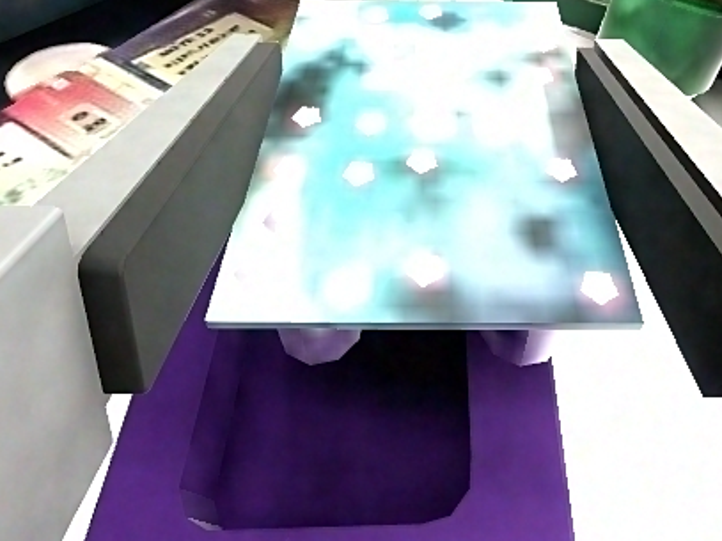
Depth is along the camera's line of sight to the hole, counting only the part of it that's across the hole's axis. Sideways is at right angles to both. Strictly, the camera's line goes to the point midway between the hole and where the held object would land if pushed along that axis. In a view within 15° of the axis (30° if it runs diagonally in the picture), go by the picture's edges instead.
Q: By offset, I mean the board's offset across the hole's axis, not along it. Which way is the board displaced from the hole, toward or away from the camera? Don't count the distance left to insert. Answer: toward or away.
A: away
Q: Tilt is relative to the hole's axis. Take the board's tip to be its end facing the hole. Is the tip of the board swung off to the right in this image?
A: No.
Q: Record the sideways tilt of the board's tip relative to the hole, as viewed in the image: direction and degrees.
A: Left, 10°
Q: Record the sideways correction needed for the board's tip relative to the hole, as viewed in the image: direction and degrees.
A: Right, 10°
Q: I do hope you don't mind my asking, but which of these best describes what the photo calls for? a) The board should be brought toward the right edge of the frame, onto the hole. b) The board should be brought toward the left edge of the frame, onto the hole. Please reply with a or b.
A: b
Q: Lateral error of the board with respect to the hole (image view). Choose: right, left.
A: Right
